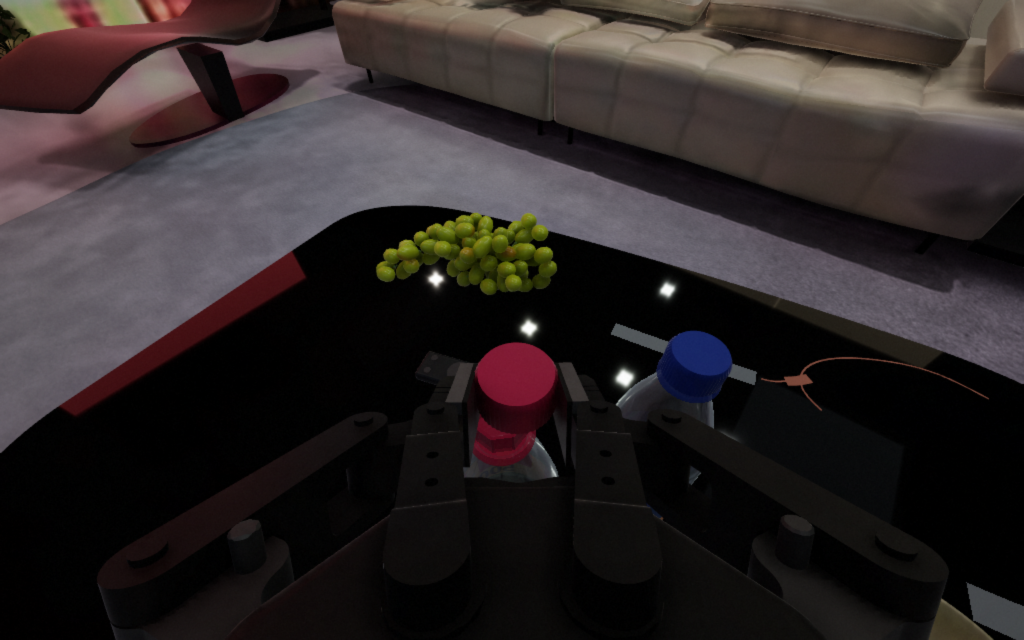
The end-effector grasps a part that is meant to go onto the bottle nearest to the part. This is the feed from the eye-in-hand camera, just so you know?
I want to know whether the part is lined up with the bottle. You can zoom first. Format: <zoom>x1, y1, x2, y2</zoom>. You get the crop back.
<zoom>420, 360, 580, 520</zoom>
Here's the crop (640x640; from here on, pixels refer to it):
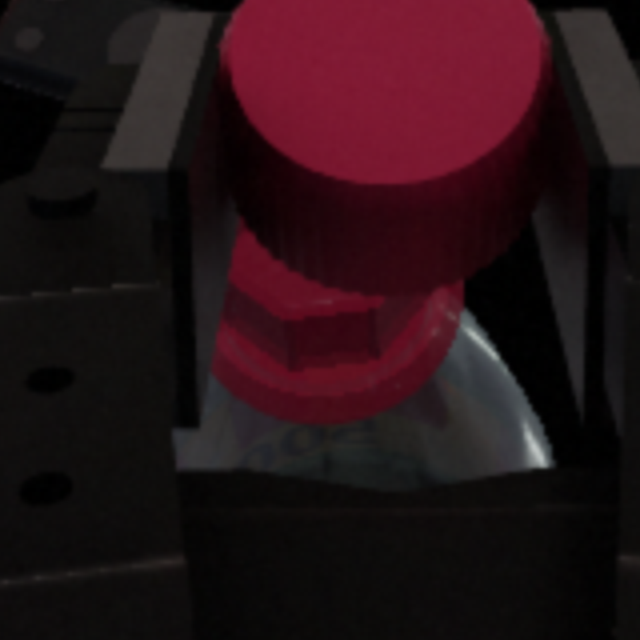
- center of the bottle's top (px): (318, 213)
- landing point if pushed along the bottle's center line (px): (389, 263)
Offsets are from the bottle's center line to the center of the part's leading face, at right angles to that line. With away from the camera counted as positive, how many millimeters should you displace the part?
6.4 mm
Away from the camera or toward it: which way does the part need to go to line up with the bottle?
away
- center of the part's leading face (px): (385, 149)
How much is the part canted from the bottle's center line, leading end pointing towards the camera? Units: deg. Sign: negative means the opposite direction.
1.2
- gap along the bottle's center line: 22.7 mm
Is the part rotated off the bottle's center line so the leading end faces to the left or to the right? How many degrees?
0.6 degrees left
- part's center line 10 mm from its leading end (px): (385, 88)
